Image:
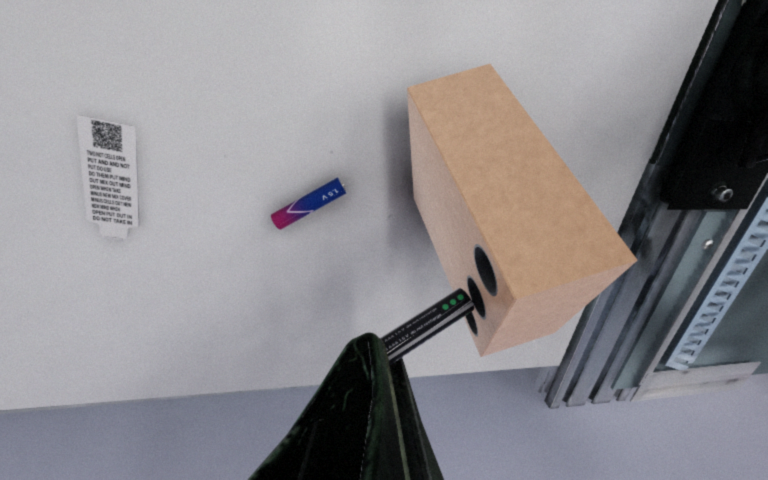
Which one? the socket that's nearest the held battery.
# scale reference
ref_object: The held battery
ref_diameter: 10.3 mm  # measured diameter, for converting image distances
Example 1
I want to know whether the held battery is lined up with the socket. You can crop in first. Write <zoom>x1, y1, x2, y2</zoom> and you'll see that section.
<zoom>350, 260, 500, 410</zoom>
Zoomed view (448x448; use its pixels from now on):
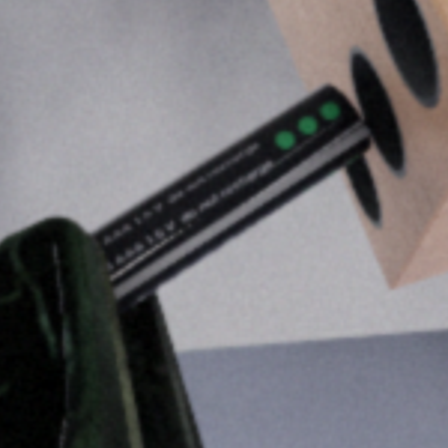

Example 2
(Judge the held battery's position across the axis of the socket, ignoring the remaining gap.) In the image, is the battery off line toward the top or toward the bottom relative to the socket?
Toward the top

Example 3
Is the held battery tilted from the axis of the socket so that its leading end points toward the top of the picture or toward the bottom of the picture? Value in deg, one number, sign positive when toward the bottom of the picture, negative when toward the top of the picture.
-14.3

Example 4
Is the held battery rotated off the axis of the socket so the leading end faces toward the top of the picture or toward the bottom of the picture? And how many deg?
up, 14.3°

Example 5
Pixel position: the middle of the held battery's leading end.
(349, 114)

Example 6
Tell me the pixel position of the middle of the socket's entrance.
(376, 111)

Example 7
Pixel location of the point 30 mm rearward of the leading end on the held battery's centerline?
(158, 238)

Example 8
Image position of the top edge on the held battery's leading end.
(327, 81)

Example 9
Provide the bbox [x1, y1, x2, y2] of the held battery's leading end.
[325, 80, 374, 148]

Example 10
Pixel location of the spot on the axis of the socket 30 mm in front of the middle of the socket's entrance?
(159, 180)

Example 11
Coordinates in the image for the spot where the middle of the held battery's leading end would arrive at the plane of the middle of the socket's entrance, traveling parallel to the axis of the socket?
(374, 106)

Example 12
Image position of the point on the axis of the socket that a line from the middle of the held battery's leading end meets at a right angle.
(351, 119)
